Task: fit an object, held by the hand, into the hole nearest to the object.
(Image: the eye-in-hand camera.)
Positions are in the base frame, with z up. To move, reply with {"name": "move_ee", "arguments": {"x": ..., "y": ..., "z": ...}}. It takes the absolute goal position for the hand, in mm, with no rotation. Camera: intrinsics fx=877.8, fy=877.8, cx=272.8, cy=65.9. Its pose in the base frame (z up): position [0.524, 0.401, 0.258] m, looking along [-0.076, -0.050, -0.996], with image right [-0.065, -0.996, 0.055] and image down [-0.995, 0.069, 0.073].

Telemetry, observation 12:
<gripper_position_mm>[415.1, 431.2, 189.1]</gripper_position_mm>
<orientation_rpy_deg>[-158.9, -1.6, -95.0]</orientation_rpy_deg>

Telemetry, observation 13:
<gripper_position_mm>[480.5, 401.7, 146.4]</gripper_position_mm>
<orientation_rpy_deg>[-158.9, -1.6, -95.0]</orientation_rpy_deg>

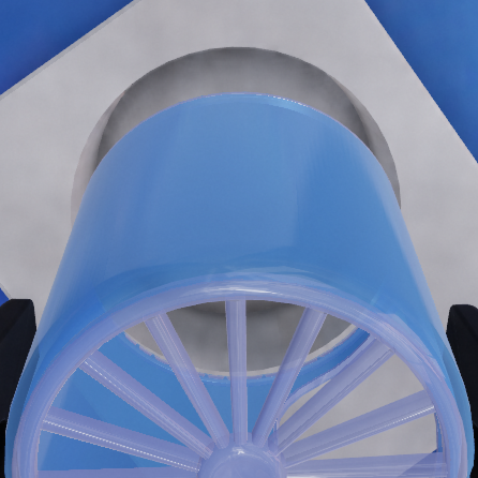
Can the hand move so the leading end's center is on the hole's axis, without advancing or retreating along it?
{"name": "move_ee", "arguments": {"x": 483.5, "y": 401.8, "z": 146.4}}
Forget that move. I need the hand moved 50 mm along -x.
{"name": "move_ee", "arguments": {"x": 430.5, "y": 401.7, "z": 146.4}}
